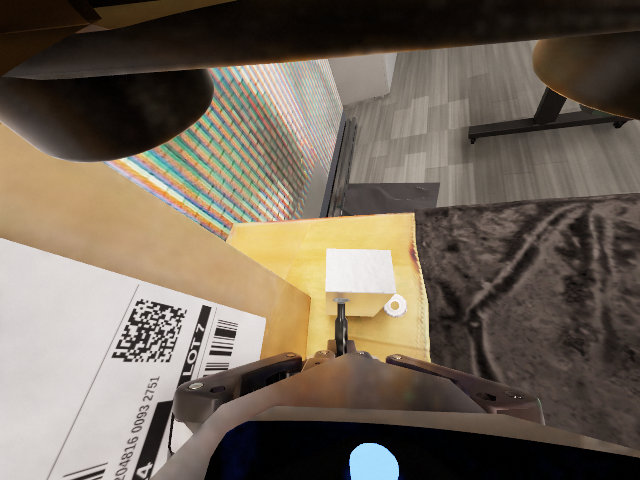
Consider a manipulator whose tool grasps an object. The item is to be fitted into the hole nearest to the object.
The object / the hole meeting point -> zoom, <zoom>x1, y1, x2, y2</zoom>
<zoom>290, 280, 390, 380</zoom>
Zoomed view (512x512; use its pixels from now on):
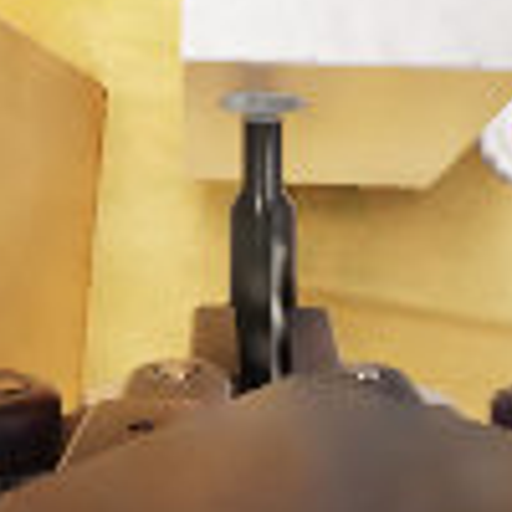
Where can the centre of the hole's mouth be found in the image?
[262, 103]
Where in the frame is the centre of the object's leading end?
[262, 117]
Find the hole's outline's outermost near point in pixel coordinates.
[262, 93]
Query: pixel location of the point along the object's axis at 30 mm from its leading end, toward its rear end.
[262, 326]
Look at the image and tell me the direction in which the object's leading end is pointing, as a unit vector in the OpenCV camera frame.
[0.01, -1.00, 0.07]
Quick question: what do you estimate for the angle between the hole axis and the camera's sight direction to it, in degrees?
75 degrees
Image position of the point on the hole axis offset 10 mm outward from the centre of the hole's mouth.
[263, 173]
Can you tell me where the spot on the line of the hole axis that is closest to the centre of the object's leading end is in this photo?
[262, 117]
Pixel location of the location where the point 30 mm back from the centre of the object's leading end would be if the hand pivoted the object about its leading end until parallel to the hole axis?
[264, 343]
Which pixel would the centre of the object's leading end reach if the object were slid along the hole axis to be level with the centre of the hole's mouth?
[262, 104]
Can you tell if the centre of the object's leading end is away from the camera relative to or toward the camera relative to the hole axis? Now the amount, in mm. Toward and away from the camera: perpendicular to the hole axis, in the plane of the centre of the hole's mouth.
Can't tell exactly from this view: somewhere between 4.0 mm toward and 9.0 mm away. I'd look again from closer, or from another side.
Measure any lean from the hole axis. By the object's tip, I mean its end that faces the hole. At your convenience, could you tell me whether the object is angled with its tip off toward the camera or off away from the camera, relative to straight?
Toward
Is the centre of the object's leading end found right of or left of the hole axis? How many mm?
0.0 mm
